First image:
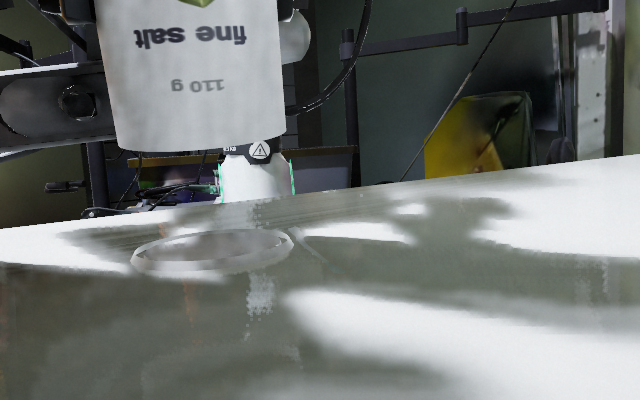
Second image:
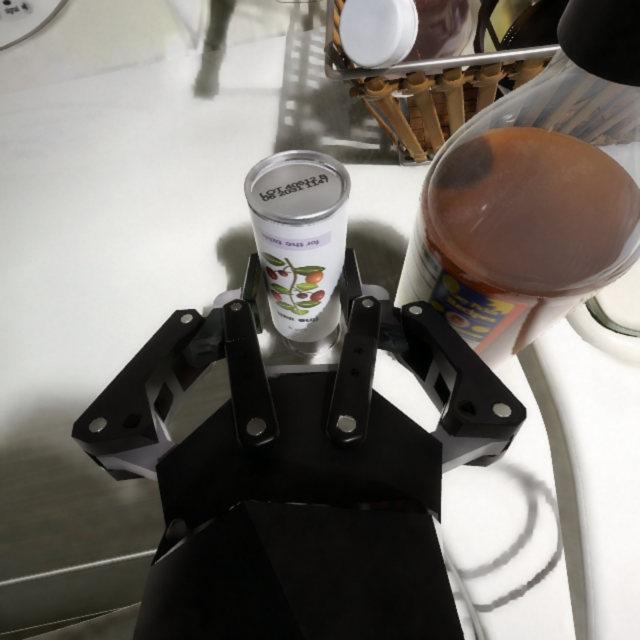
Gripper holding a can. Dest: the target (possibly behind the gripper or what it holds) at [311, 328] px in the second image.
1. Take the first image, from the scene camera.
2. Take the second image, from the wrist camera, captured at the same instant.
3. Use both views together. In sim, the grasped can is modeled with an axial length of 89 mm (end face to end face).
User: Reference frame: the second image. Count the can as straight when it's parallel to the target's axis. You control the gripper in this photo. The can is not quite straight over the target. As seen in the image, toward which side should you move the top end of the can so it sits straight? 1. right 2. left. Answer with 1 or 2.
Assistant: 2
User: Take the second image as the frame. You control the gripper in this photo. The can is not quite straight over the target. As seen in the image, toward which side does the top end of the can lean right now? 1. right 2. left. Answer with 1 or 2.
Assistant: 1
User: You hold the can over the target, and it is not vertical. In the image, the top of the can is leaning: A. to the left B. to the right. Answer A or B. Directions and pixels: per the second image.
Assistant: B
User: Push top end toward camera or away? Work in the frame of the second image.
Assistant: toward
